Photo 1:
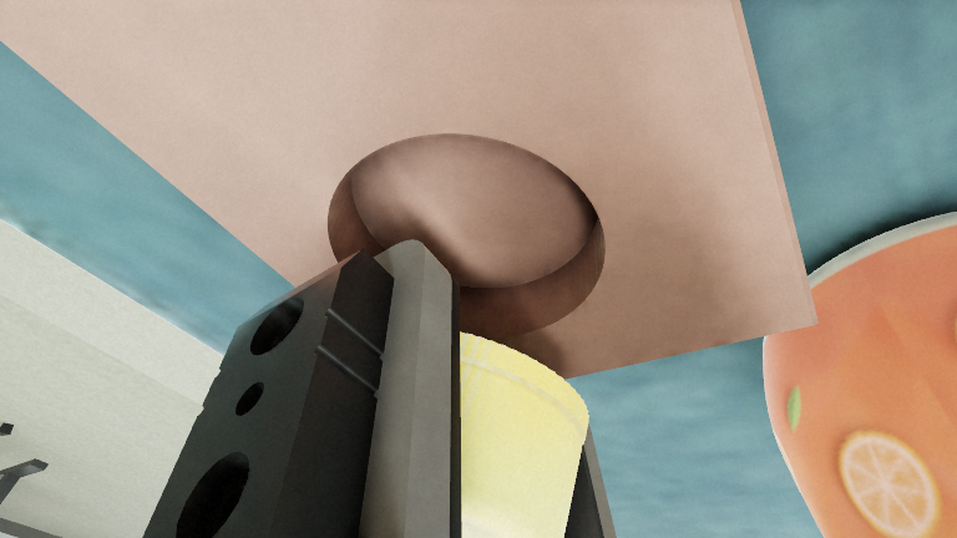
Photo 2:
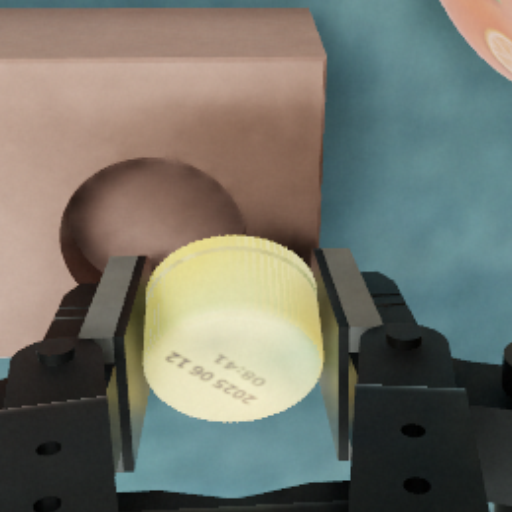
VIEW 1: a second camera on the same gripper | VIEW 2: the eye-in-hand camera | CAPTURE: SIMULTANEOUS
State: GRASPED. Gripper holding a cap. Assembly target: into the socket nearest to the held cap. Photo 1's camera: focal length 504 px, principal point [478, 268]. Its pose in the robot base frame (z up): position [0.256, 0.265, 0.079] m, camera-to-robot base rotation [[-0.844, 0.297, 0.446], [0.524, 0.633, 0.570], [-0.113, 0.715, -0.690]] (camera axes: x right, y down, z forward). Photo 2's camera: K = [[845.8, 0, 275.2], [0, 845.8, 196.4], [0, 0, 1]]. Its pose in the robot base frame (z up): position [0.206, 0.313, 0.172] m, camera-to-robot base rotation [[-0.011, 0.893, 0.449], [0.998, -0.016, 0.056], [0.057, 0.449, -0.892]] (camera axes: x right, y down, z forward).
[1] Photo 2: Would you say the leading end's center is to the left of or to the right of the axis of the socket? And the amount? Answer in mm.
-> 15 mm right

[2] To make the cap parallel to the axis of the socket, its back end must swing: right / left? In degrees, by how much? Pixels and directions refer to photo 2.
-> 1.4° left

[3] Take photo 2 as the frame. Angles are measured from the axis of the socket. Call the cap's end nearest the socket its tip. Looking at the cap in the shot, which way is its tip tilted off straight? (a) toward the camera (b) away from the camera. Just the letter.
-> a

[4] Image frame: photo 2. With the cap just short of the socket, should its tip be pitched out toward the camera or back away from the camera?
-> Back away from the camera

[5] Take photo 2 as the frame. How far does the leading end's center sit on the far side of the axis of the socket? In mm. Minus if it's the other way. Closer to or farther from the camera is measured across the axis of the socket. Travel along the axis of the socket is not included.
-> 5

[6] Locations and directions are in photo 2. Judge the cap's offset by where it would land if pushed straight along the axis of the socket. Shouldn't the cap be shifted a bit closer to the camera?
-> Yes
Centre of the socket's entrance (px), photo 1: [463, 255]
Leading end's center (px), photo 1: [473, 389]
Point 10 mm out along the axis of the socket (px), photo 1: [452, 317]
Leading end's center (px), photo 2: [232, 297]
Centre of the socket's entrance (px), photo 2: [153, 242]
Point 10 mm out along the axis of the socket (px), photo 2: [149, 270]
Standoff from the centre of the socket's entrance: 10 mm
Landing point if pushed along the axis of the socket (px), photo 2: [231, 269]
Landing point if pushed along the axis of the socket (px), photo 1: [481, 331]
